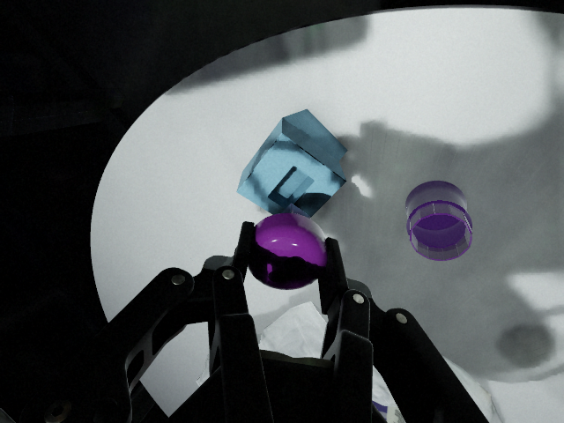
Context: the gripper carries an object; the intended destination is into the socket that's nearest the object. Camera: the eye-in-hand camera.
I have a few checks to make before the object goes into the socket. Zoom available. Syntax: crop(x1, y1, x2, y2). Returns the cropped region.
crop(180, 120, 350, 290)
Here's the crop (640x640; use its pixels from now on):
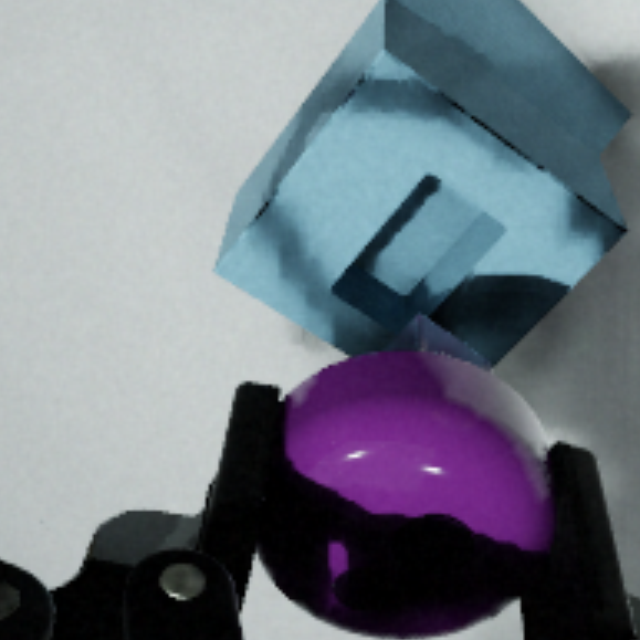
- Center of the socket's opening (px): x=416, y=260
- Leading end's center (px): x=403, y=389
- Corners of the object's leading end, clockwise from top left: x=419, y=309, x=493, y=361, x=388, y=461, x=316, y=416
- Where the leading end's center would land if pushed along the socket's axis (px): x=402, y=307
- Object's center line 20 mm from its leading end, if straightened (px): x=403, y=465
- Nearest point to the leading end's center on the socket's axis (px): x=418, y=338
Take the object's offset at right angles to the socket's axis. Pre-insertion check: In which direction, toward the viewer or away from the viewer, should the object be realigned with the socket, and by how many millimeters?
Toward the viewer, 10.1 mm
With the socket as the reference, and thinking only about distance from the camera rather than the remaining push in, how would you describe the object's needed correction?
Closer to the camera
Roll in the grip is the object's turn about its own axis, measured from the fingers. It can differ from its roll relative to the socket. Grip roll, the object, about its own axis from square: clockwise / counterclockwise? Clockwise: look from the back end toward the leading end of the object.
Clockwise
